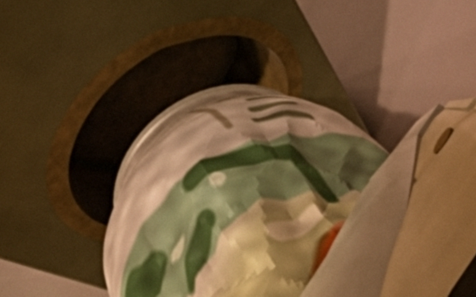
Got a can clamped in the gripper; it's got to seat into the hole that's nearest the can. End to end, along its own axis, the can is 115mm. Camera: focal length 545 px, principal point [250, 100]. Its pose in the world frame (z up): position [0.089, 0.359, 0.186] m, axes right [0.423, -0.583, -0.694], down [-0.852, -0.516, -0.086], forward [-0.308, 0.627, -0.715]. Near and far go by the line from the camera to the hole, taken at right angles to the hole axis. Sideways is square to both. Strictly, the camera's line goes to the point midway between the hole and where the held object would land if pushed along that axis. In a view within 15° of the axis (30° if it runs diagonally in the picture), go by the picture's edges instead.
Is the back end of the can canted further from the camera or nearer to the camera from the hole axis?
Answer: Nearer
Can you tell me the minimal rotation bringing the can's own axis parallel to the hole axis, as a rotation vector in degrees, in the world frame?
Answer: [18, -1, -9]
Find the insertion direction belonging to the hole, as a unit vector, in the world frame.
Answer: [0.07, 1.00, 0.00]
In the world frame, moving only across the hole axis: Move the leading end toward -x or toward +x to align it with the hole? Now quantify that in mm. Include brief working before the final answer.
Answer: Move to the right ≈ 0.3 mm, along [0.81, -0.05, -0.58]
Move further from the camera ≈ 0.3 mm, along [-0.58, 0.04, -0.81]
x: 0.3 × 0.81 + 0.3 × -0.58 = 0.1 mm
Answer: +x, 0.1 mm
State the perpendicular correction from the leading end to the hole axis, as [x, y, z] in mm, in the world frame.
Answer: [0.1, 0.0, -0.4]
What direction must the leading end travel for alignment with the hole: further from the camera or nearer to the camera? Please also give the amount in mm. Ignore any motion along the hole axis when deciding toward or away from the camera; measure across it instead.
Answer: Further, 0.3 mm
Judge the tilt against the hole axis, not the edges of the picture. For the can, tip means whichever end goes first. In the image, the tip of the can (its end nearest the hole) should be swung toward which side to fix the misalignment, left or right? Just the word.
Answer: left
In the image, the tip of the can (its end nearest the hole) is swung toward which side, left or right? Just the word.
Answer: right
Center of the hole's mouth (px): [189, 139]
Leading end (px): [224, 185]
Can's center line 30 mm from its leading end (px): [274, 262]
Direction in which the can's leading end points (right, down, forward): [-0.37, -0.39, 0.84]
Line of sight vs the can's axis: 38°
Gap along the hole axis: 18.8 mm
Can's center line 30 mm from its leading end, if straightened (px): [297, 277]
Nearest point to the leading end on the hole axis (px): [226, 185]
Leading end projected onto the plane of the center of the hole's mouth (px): [188, 139]
